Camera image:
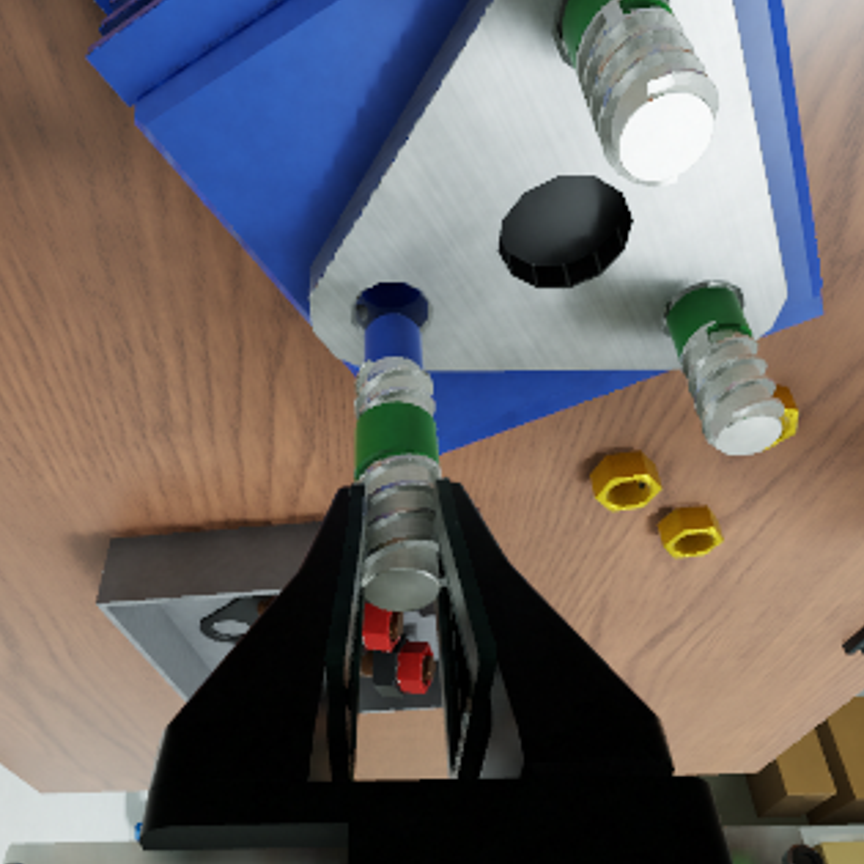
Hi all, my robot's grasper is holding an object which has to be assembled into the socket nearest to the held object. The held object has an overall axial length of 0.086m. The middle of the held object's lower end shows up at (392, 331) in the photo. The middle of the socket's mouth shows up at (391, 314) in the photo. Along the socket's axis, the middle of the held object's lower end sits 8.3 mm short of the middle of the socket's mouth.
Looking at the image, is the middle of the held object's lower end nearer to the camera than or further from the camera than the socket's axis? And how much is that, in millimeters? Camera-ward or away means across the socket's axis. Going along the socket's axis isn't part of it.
1.0 mm nearer
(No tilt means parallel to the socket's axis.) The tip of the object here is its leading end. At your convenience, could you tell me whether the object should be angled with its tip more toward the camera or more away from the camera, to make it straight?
Toward
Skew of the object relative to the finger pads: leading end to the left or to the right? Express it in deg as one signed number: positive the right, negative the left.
-1
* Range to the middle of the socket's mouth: 22.4 cm
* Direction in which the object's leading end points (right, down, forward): [-0.04, -0.76, 0.65]
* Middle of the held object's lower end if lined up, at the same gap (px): (392, 334)
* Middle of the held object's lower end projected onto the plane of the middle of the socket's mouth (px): (391, 311)
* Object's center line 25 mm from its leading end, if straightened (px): (394, 397)
